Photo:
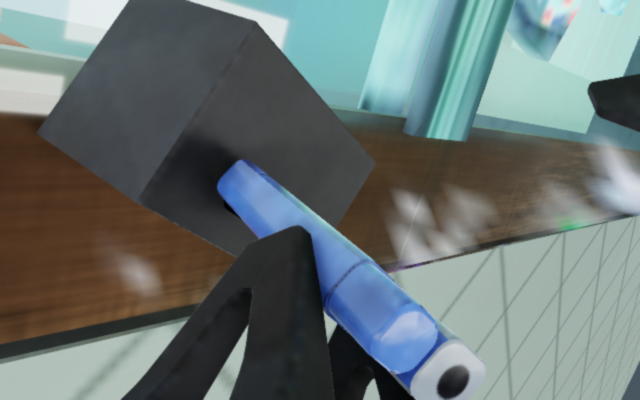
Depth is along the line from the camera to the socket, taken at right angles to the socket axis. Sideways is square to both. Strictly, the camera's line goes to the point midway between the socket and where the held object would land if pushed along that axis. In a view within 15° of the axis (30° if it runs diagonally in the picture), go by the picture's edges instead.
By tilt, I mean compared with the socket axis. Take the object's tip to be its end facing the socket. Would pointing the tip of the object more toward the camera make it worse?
No
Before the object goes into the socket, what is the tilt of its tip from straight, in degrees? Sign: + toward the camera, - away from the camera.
-23°
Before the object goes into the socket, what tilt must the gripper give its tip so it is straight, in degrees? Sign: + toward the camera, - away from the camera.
+23°
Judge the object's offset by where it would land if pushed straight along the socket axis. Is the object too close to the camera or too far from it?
Too close
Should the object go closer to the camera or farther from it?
Farther
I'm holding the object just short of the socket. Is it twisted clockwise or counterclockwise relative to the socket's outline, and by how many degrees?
Clockwise, 6 degrees.
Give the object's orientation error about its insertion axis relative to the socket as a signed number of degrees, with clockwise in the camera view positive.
6°
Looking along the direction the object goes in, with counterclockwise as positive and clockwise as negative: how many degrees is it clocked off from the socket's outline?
-6°
